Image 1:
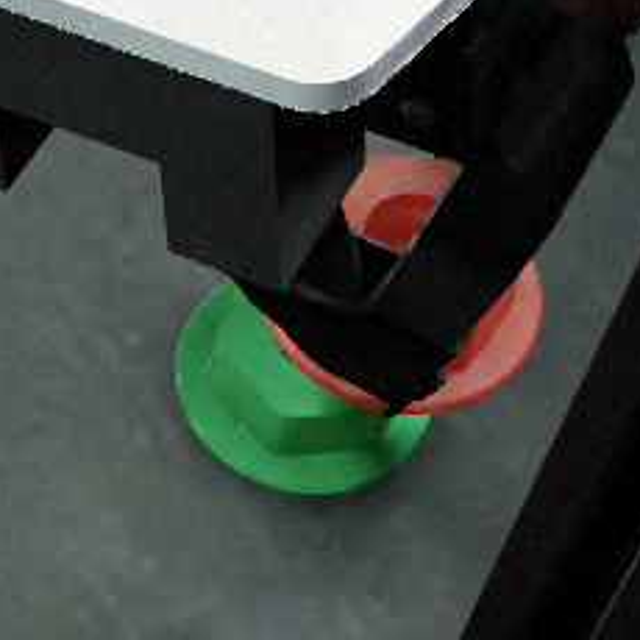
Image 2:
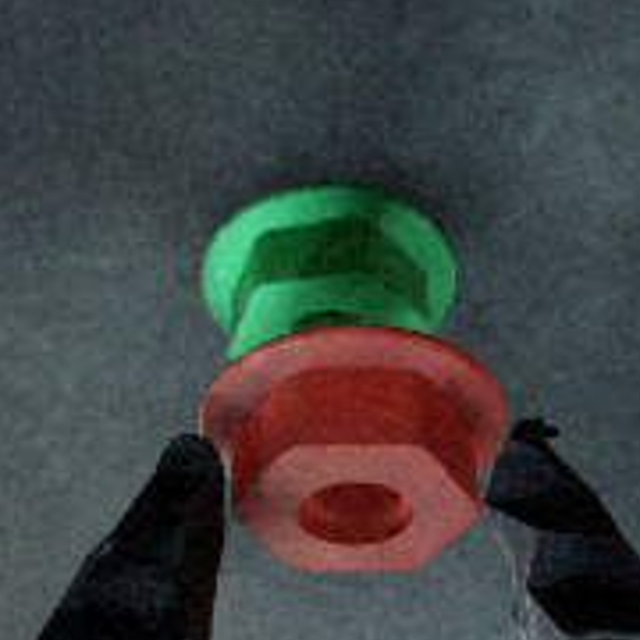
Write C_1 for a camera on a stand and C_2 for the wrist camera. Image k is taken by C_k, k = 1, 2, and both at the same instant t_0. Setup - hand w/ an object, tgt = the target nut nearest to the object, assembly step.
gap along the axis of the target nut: 20.0 mm

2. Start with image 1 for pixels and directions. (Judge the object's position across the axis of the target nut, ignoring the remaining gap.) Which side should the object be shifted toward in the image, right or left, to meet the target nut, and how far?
Left, 7.9 mm

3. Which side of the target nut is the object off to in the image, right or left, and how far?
Right, 7.9 mm

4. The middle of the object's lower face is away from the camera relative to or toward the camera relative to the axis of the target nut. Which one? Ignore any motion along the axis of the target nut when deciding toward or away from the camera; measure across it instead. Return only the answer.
toward

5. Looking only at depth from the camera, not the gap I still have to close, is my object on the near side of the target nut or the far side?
It's on the near side.
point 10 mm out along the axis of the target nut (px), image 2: [330, 403]
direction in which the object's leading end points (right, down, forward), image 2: [-0.01, -0.75, 0.66]
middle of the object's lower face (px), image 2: [352, 419]
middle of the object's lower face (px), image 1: [400, 297]

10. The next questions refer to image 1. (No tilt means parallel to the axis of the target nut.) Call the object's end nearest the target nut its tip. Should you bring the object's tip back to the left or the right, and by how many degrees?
The left, 2.9°

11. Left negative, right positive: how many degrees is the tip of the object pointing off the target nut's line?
2.9°
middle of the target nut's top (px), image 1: [321, 332]
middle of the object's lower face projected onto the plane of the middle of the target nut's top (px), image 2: [348, 295]
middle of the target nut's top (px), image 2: [329, 344]
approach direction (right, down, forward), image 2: [-0.01, -0.71, 0.70]
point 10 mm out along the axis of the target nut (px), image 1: [334, 290]
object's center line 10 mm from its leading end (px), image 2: [354, 493]
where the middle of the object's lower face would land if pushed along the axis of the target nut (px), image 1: [370, 380]

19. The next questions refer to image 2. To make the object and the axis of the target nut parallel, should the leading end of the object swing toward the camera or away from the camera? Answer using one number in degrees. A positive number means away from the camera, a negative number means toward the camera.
3.1
